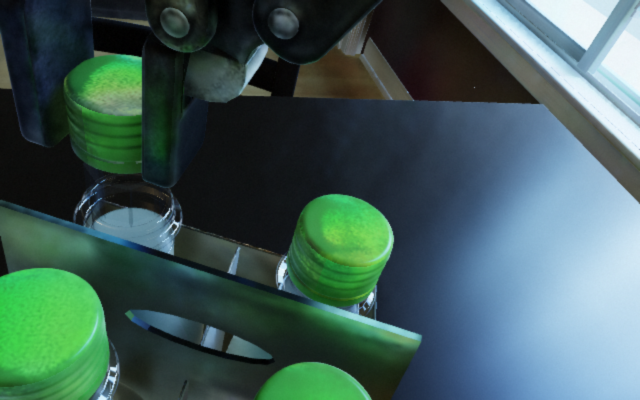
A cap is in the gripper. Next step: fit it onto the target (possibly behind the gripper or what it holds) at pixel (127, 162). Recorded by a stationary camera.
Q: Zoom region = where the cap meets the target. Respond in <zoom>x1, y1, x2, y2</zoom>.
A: <zoom>40, 30, 220, 210</zoom>
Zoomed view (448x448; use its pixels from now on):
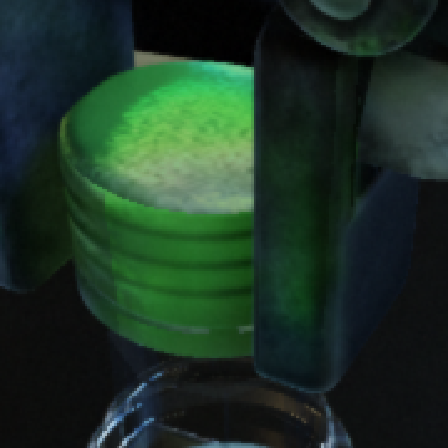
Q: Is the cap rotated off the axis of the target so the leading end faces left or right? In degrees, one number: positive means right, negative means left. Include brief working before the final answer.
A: Leading end at [217, 275]
10 mm back along its center line: [212, 194]
If it were straight, that would be at [213, 194]
The difference has a component of 1.2 px left
At about 11.06 px/mm, that's 1.2 / 11.06 = 0.1 mm
Its rear end leans asin(0.1 / 10) = 1° that way, so its leading end points right
Answer: +1
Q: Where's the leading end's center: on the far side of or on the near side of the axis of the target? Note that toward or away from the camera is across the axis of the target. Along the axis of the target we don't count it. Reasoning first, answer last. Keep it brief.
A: Leading end at [217, 275], target at [216, 329]
Gap along the axis ≈ 5.6 mm
Pushed straight on, it lands at [219, 317]
Its miss has a component of 12.4 px to the far side
Scale that way ≈ 6.29 px/mm
Offset = 12.4 / 6.29 = 2.0 mm
Answer: far side
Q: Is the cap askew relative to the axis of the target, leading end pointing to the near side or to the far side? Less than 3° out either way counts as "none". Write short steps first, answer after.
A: If it were straight, the cap would be seen about 51° from end-on
It's seen about 51° from end-on
Its rear end leans 51 - 51 = 0°
Answer: none
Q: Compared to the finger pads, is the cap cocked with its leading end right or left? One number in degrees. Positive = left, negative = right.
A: -2
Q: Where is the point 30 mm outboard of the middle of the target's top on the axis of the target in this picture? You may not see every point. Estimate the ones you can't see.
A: [203, 72]
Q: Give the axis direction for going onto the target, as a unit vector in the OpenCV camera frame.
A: [-0.22, 0.70, 0.68]
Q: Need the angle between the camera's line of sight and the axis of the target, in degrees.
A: 49°
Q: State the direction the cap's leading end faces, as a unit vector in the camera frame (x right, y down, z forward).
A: [-0.21, 0.70, 0.68]
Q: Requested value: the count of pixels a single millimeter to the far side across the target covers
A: 6.4
